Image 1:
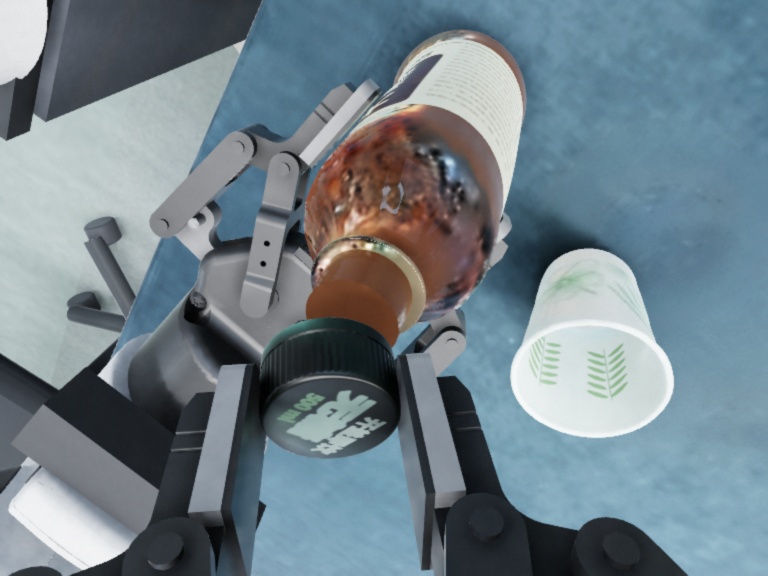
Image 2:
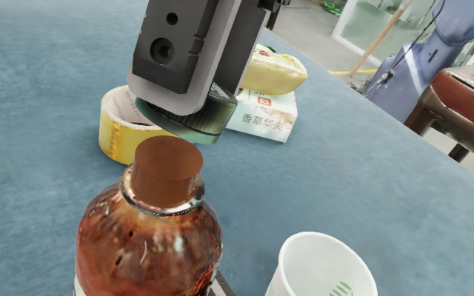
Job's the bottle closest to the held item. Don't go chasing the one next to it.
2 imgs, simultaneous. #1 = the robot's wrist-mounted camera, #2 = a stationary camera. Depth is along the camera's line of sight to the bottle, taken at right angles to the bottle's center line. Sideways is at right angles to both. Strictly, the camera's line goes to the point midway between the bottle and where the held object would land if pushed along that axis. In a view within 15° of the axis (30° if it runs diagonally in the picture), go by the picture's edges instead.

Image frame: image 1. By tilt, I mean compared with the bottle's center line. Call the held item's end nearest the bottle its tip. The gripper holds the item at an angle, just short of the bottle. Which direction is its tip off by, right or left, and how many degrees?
Left, 23 degrees
